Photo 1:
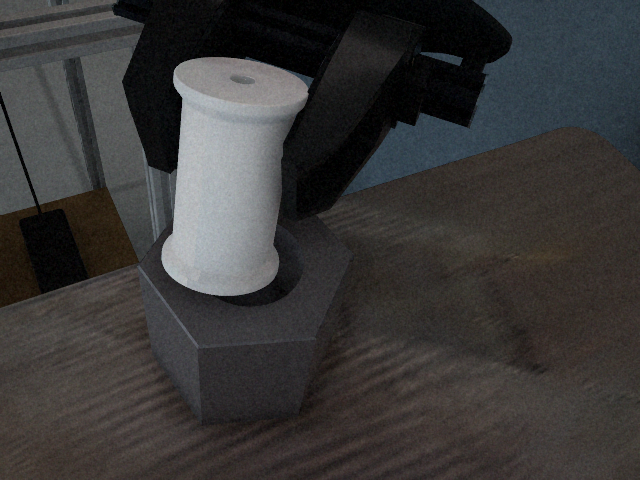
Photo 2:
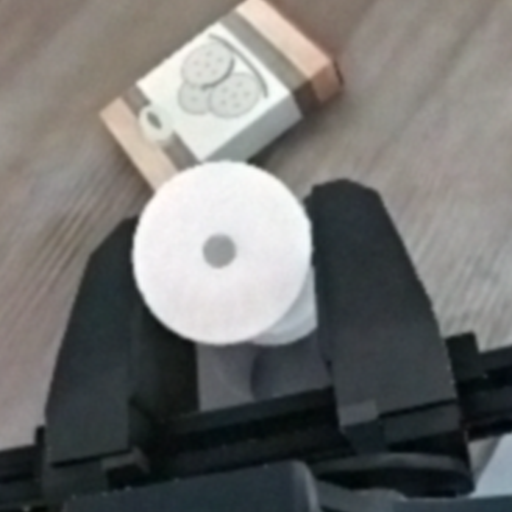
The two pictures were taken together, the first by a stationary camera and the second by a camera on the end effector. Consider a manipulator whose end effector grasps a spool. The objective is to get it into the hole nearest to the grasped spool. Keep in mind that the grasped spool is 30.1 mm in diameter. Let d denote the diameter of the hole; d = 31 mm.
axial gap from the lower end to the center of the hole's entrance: 10.0 mm
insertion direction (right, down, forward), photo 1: [-0.12, 0.61, 0.78]
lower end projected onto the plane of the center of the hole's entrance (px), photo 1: (220, 282)
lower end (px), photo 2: (271, 276)

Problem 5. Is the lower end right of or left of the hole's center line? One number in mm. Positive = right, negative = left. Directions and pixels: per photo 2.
2.2

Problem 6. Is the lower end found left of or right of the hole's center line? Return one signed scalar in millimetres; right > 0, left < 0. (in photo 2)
2.2
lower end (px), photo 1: (220, 260)
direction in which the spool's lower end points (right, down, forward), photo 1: [-0.18, 0.84, 0.52]

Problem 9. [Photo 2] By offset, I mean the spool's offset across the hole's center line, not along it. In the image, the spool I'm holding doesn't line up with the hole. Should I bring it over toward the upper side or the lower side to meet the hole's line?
lower

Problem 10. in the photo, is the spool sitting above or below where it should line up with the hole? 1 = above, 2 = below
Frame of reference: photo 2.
1
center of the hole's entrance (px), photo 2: (274, 338)
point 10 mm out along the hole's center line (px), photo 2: (261, 323)
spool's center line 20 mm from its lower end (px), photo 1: (229, 193)

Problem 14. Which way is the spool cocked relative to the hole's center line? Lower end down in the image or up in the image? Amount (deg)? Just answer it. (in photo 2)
19 degrees up

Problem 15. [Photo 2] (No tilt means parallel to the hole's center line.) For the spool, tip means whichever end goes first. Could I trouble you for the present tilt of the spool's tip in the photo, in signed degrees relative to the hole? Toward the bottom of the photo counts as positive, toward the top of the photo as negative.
-19°
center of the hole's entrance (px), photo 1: (249, 259)
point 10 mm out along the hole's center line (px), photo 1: (250, 237)
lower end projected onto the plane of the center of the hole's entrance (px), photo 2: (283, 293)

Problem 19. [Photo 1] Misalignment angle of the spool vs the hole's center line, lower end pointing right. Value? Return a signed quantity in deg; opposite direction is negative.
-5
